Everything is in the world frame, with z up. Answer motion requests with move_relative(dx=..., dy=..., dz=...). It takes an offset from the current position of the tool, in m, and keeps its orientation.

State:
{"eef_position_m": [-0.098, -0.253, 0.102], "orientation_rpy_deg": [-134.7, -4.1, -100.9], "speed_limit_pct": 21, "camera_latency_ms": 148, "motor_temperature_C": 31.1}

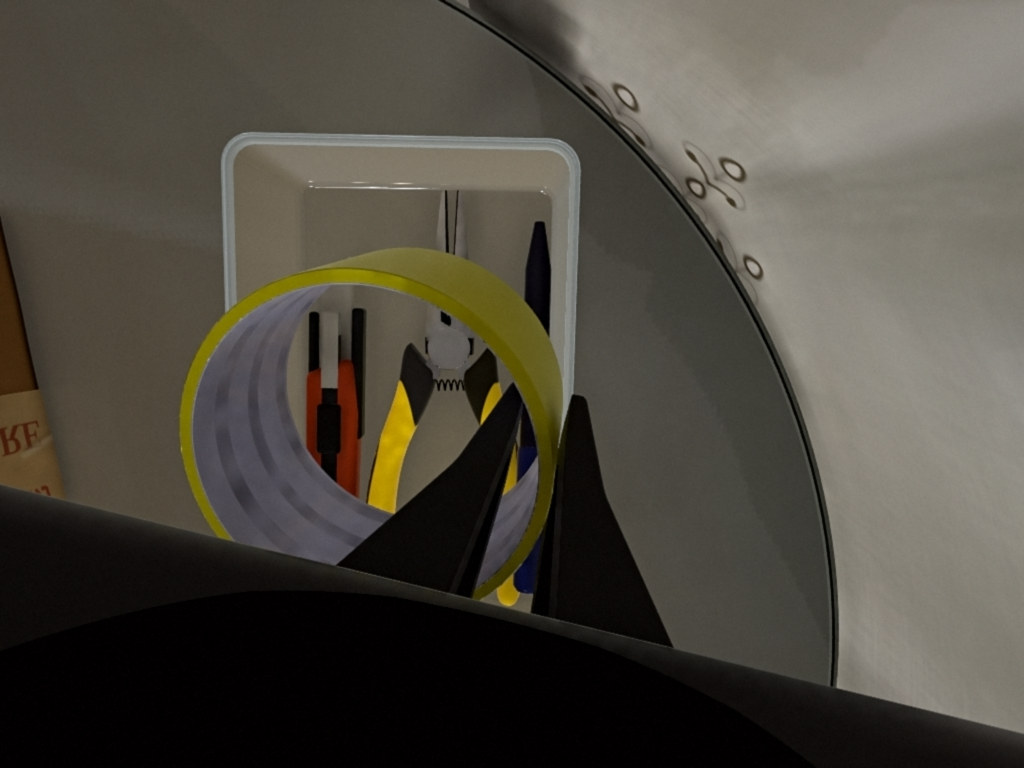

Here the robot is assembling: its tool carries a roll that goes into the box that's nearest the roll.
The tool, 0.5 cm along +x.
move_relative(dx=0.005, dy=0.000, dz=0.000)
